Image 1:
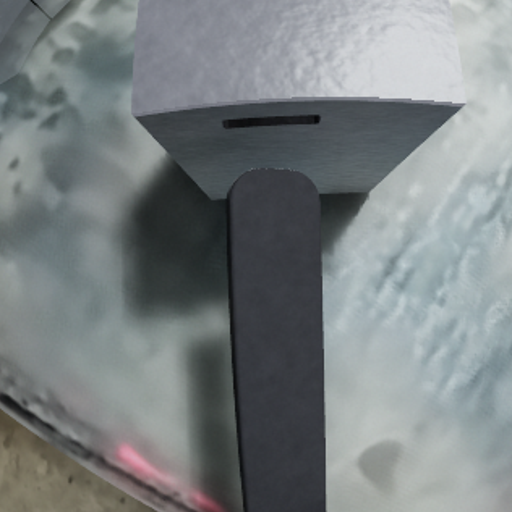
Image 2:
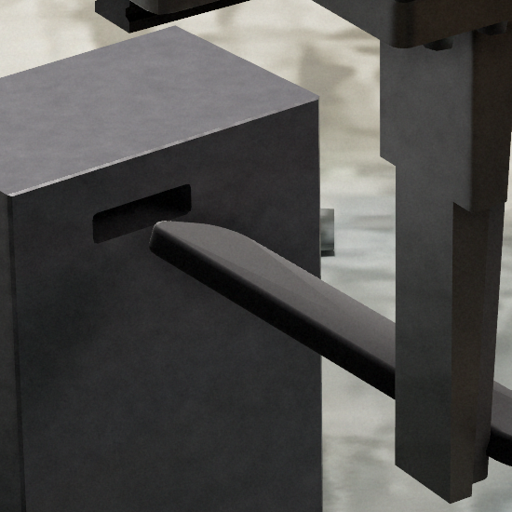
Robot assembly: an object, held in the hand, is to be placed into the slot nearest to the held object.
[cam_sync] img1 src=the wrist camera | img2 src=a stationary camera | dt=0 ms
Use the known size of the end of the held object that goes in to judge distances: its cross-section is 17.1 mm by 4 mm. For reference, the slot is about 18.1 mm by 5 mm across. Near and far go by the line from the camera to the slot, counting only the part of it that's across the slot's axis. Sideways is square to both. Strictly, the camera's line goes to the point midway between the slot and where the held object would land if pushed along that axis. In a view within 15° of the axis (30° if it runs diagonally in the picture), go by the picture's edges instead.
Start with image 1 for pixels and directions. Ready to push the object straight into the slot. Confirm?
Not yet. Turn the object 20° counterclockwise, as seen from its back end. Then guide it straight in.
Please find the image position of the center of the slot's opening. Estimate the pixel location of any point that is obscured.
(271, 121)
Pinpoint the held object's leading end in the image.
(273, 170)
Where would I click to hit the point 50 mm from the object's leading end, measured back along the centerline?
(281, 437)
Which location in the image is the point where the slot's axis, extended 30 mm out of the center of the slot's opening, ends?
(278, 280)
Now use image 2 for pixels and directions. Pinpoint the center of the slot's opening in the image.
(142, 213)
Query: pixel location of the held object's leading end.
(180, 233)
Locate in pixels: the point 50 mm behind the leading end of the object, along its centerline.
(386, 356)
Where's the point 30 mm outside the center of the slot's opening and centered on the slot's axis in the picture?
(264, 281)
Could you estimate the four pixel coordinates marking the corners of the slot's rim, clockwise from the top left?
(92, 214), (190, 182), (191, 212), (93, 245)
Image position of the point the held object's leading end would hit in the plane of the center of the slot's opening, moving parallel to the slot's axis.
(142, 211)
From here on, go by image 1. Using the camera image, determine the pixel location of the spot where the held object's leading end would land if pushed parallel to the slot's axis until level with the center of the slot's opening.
(271, 120)
